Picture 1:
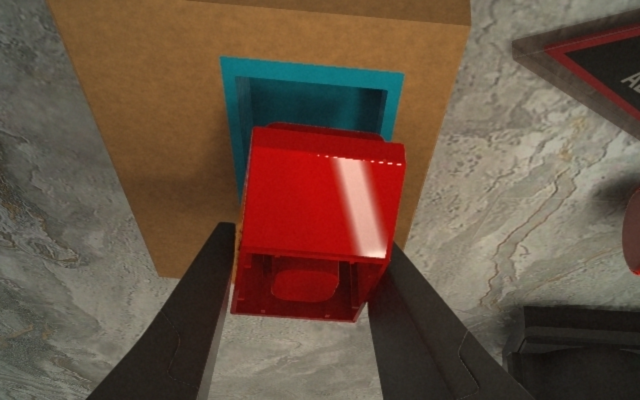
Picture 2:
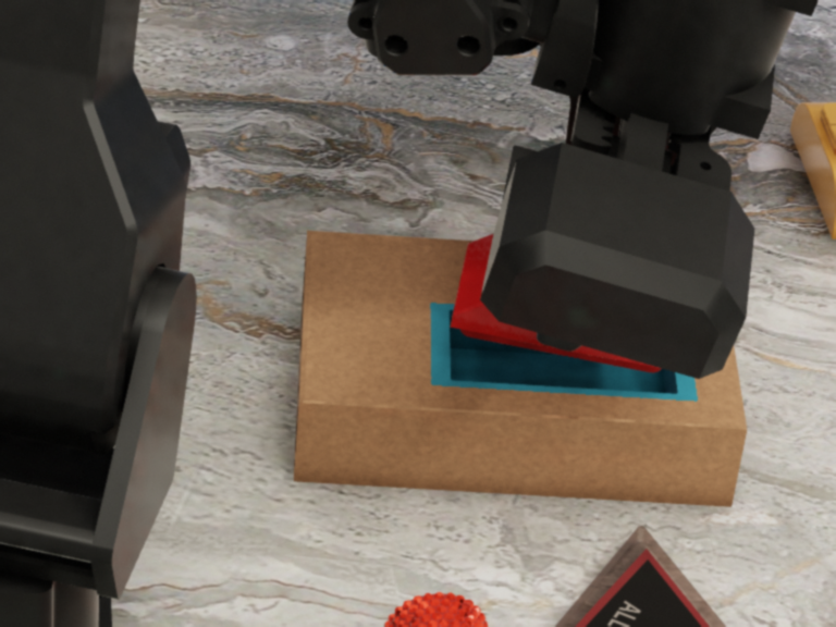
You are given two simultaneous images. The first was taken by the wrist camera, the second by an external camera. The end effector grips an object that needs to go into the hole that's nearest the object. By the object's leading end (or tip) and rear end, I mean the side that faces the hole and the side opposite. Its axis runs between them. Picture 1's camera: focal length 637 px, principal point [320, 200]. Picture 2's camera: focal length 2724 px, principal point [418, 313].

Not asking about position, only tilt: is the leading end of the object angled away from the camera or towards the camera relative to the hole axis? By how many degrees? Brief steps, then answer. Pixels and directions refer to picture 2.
If it were straight, the object would be seen about 53° from end-on
It's seen about 47° from end-on
Its rear end leans 53 - 47 = 6° towards the camera, so its leading end points away from the camera
Final answer: Away, 6 deg

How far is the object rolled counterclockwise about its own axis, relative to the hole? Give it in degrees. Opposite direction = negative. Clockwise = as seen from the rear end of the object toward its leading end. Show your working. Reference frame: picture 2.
Across its leading end, its midline runs from [464, 305] to [664, 344]
Matched to the hole, that would run from [463, 315] to [665, 334]
So it's rolled about 9° clockwise
Final answer: -9

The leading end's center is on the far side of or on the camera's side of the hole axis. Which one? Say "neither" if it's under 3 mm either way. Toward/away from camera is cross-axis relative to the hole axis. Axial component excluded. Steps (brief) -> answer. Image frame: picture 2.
Picture 2: leading end at [564, 324], hole at [561, 351]
Picture 1: leading end at [305, 203], hole at [308, 170]
Let g be the gap along the axis, d the offset away from picture 2's camera, and s the offset to the right in picture 2
s ≈ -0.3 mm
In picture 2 it looks 7.6 mm out along the axis: 0.79 g + 0.61 d = 7.6
In picture 1 it looks 0.1 mm across the axis (right is positive): -1.0 d + 0.08 s = 0.1
Solving: g = 9.7 mm, d = -0.1 mm
Final answer: neither
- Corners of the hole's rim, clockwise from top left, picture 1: [234, 75], [388, 89], [361, 239], [252, 228]
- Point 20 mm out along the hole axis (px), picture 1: [299, 238]
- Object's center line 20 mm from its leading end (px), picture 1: [304, 274]
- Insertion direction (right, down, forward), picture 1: [0.09, -0.84, 0.54]
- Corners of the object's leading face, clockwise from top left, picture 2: [471, 275], [668, 313], [660, 376], [458, 336]
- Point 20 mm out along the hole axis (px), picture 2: [569, 296]
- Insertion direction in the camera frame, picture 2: [-0.08, 0.79, 0.60]
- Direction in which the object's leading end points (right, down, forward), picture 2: [-0.12, 0.72, 0.68]
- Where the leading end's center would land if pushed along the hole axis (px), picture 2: [560, 351]
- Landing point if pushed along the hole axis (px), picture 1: [309, 171]

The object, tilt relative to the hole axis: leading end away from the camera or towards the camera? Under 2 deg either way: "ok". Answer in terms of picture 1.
Away

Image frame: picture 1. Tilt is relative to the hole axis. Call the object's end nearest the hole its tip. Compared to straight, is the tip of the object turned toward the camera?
No
